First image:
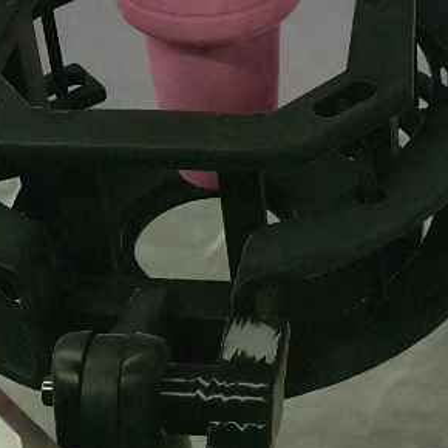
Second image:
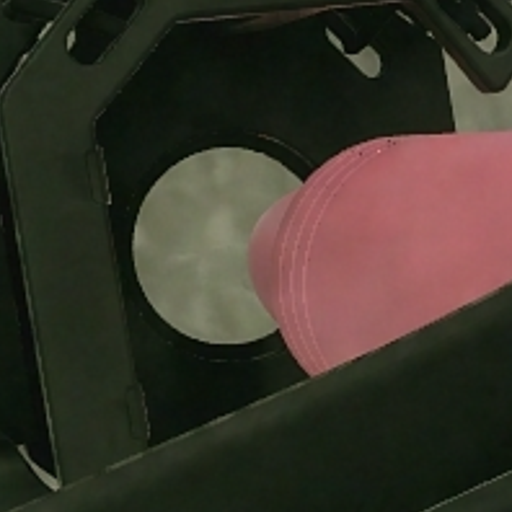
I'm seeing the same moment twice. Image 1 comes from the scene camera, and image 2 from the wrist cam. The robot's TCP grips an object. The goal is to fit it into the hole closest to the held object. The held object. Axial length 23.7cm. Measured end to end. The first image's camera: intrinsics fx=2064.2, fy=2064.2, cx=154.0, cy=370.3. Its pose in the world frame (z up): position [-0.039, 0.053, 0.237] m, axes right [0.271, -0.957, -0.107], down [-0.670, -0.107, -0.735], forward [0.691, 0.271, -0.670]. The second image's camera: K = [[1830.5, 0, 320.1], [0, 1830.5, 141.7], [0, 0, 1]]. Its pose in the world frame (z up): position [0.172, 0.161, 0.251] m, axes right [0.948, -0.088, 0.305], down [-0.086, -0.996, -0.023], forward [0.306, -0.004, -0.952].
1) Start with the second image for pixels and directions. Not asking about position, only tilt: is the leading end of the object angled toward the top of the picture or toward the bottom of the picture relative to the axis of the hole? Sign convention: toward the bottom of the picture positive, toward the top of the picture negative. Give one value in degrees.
-1
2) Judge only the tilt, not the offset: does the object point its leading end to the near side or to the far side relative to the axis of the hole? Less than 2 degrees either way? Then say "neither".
neither
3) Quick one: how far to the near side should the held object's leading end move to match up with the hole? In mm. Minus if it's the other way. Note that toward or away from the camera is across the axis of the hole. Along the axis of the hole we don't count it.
7
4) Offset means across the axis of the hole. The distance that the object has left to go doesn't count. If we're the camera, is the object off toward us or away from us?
away from us
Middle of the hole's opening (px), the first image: [206, 226]
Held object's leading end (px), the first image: [223, 165]
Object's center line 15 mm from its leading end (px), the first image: [217, 95]
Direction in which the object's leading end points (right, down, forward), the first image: [0.08, 0.74, 0.66]
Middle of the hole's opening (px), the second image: [234, 245]
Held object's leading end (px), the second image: [302, 257]
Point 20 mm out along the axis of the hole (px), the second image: [275, 250]
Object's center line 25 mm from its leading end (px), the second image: [366, 268]
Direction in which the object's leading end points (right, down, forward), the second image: [-0.32, 0.00, 0.95]
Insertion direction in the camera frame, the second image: [-0.31, 0.02, 0.95]
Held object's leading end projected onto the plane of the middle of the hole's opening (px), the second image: [284, 254]
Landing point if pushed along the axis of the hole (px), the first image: [227, 203]
